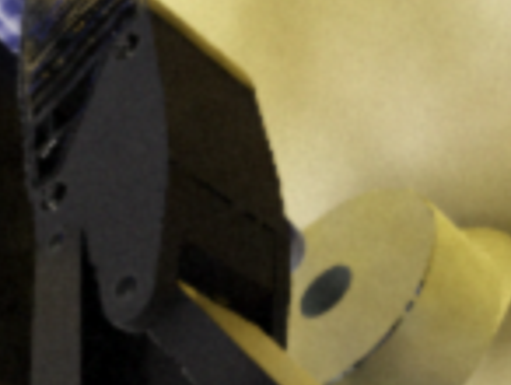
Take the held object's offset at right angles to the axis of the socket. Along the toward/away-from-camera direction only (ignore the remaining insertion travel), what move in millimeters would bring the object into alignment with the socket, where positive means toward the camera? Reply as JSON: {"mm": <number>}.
{"mm": 6.0}

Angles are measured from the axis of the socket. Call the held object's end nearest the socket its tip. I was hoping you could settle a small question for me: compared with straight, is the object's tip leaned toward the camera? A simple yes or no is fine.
No

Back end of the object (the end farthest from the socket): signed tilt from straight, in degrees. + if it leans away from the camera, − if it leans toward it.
-8°

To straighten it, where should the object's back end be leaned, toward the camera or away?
It should be leaned away from the camera.
